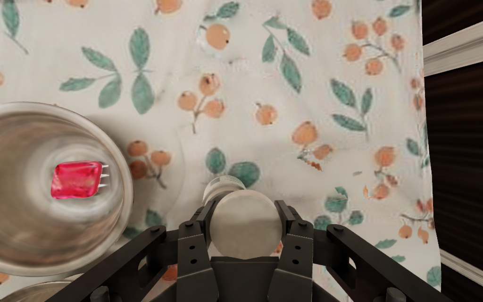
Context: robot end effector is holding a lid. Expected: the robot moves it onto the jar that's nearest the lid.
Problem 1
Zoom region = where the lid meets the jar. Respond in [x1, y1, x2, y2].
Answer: [170, 140, 310, 280]
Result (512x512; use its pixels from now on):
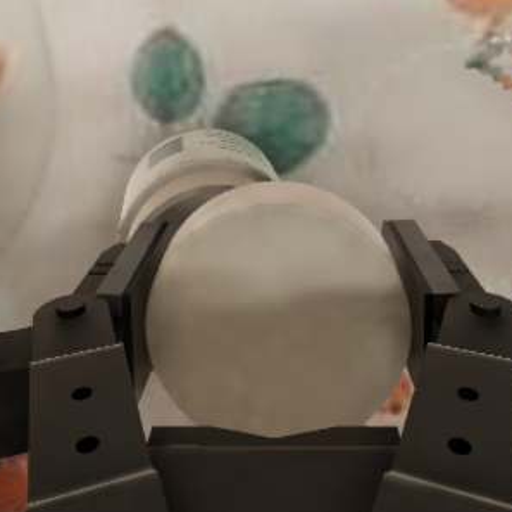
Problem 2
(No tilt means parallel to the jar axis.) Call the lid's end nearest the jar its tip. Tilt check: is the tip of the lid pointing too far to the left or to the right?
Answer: right
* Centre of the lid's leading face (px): [277, 298]
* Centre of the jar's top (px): [214, 272]
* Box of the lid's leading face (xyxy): [157, 180, 400, 411]
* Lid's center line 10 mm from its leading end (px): [277, 325]
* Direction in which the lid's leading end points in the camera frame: [0.03, -0.12, 0.99]
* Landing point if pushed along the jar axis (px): [264, 258]
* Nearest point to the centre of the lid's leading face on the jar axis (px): [221, 315]
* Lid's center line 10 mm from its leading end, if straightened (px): [286, 324]
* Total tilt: 10 degrees
